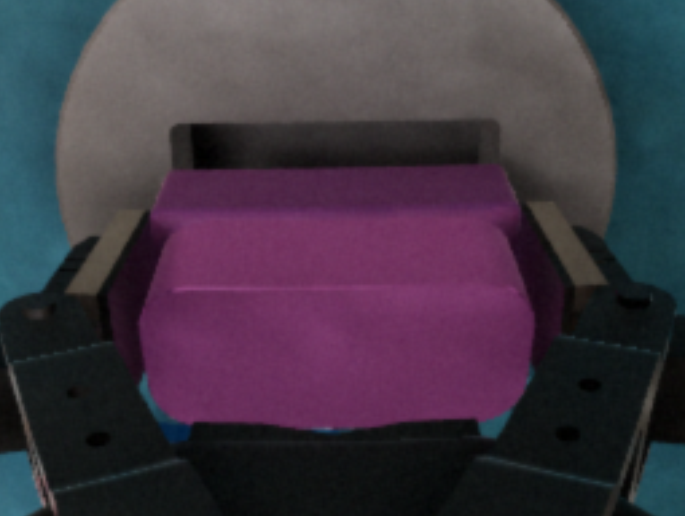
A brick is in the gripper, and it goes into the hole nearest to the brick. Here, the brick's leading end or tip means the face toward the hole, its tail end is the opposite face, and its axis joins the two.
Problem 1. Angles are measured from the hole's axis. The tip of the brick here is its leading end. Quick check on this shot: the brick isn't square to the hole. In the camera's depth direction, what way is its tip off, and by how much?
Toward the camera, 3°
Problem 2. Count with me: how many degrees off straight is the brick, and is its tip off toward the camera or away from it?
3 degrees, toward the camera.
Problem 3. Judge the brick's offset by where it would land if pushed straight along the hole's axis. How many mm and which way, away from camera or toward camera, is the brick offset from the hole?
5.9 mm away from the camera.
